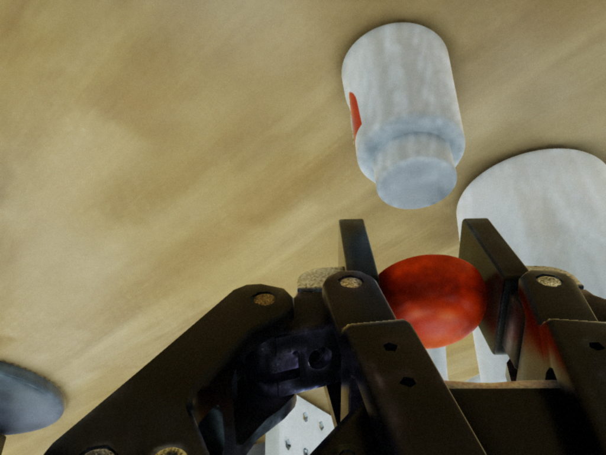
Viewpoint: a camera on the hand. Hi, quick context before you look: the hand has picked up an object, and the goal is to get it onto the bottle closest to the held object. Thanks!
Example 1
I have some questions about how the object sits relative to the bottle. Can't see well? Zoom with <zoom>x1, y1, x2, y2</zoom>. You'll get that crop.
<zoom>320, 70, 570, 320</zoom>
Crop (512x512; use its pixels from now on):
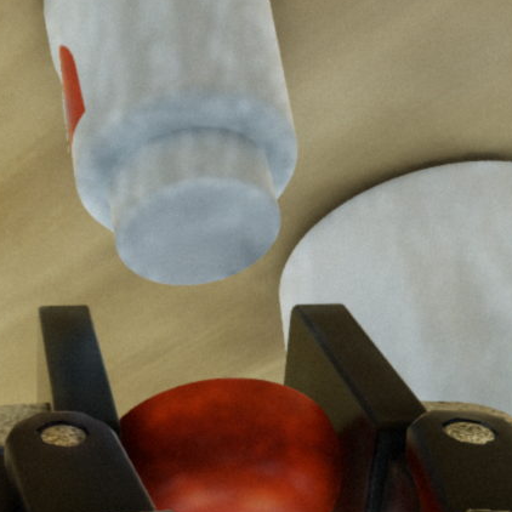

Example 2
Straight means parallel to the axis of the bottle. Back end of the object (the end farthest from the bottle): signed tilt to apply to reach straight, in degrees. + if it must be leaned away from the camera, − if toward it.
9°

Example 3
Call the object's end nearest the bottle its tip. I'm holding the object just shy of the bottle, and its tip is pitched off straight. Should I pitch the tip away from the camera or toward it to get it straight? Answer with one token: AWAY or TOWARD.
TOWARD

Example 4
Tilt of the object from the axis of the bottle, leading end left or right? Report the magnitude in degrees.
1° left

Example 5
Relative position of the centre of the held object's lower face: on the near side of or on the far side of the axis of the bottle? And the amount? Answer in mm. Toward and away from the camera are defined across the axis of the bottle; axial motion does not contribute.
9.7 mm to the far side

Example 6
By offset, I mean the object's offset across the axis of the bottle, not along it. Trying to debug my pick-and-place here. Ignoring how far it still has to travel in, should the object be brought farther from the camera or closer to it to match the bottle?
Closer

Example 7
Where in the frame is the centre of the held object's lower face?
(214, 454)

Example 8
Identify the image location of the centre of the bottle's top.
(198, 237)

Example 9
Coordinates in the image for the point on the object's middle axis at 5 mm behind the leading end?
(221, 485)

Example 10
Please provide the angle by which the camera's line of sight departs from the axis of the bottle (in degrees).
51

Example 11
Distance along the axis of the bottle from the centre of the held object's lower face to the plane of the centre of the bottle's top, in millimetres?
27.4 mm

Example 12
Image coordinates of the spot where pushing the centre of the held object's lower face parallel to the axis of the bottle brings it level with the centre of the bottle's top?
(184, 284)
